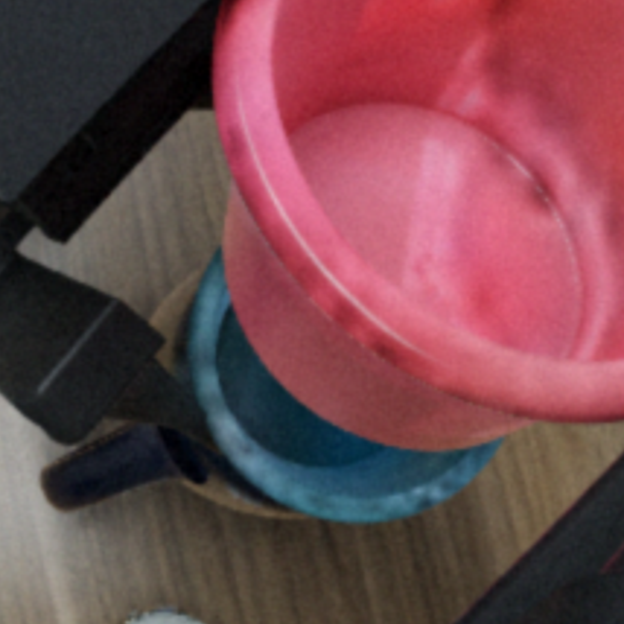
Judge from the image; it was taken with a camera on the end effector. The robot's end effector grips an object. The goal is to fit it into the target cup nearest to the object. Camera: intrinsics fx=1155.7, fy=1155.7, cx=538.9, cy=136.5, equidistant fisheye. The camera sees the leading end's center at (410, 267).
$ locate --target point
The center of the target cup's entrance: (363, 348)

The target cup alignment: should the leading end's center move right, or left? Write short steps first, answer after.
Leading end at (410, 267), target cup at (363, 348)
Gap along the axis ≈ 91.7 mm
Pushed straight in, it lands at (291, 320)
Its miss has a component of 72.8 px left
Scale that way ≈ 4.55 px/mm
Offset = 72.8 / 4.55 = 16.0 mm
Answer: Right
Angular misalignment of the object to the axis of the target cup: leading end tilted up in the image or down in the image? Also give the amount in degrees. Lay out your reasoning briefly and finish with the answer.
Leading end at (410, 267)
30 mm back along its center line: (492, 164)
If it were straight, that would be at (484, 234)
The difference has a component of 73.1 px up in the image
At about 8.51 px/mm, that's 73.1 / 8.51 = 8.6 mm
Its tail end leans asin(8.6 / 30) = 17° that way, so its leading end points down in the image
Answer: Down, 17°
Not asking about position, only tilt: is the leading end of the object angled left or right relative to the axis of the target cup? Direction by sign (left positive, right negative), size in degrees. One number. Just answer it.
3
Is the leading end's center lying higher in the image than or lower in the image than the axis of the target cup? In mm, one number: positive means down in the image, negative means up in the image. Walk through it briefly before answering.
Leading end at (410, 267), target cup at (363, 348)
Gap along the axis ≈ 91.7 mm
Pushed straight in, it lands at (291, 320)
Its miss has a component of 24.7 px up in the image
Scale that way ≈ 4.63 px/mm
Offset = 24.7 / 4.63 = 5.3 mm
Answer: -5.3
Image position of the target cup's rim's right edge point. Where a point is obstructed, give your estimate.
(505, 353)
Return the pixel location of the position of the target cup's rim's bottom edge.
(362, 499)
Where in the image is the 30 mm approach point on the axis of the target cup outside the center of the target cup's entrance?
(401, 339)
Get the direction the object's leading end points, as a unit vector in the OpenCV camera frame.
[-0.41, 0.49, 0.77]
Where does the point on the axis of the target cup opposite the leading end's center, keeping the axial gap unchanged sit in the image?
(519, 310)
